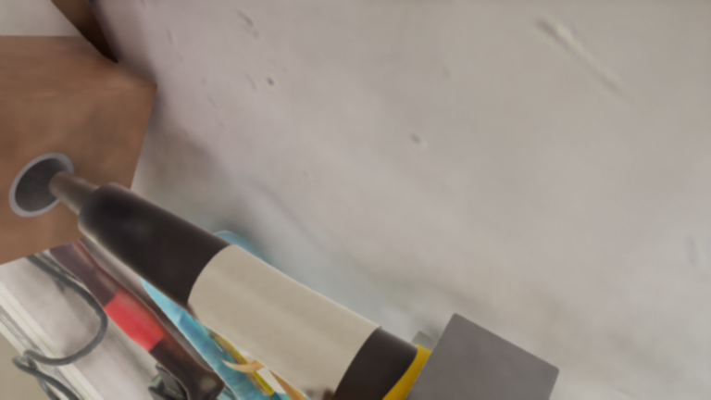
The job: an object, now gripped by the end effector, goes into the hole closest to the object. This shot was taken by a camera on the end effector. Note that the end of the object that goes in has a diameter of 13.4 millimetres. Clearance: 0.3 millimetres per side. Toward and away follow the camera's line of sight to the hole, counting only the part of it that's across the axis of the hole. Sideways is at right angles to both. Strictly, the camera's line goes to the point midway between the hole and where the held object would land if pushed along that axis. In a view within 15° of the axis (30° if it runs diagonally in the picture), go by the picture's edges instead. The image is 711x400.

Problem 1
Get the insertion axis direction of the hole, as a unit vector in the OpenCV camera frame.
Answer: [-0.82, -0.49, 0.30]
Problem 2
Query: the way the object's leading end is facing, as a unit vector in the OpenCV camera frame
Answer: [-0.84, -0.46, 0.27]
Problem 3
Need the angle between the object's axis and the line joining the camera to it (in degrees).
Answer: 53
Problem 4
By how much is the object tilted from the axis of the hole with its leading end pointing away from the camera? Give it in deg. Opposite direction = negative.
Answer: -1
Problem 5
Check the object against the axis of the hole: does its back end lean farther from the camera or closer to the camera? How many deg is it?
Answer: 1° farther
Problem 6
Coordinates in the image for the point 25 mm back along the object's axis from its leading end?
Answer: (142, 235)
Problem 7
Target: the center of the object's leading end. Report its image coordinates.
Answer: (59, 182)
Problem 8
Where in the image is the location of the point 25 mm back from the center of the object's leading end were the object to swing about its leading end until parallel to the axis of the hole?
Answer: (138, 238)
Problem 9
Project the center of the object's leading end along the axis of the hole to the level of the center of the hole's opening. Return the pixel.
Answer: (45, 172)
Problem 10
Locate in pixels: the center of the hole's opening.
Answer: (42, 185)
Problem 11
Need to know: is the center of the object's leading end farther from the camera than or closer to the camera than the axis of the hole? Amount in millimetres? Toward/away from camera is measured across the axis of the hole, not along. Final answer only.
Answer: 2.2 mm closer
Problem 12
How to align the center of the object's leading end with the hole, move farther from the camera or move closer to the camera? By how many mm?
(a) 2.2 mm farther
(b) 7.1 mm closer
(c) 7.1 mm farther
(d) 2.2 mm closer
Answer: a
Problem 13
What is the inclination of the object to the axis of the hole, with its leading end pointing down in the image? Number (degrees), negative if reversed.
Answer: 3
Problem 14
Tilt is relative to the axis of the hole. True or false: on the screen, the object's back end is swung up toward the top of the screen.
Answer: True
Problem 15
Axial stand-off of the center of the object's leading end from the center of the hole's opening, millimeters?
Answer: 4.8 mm
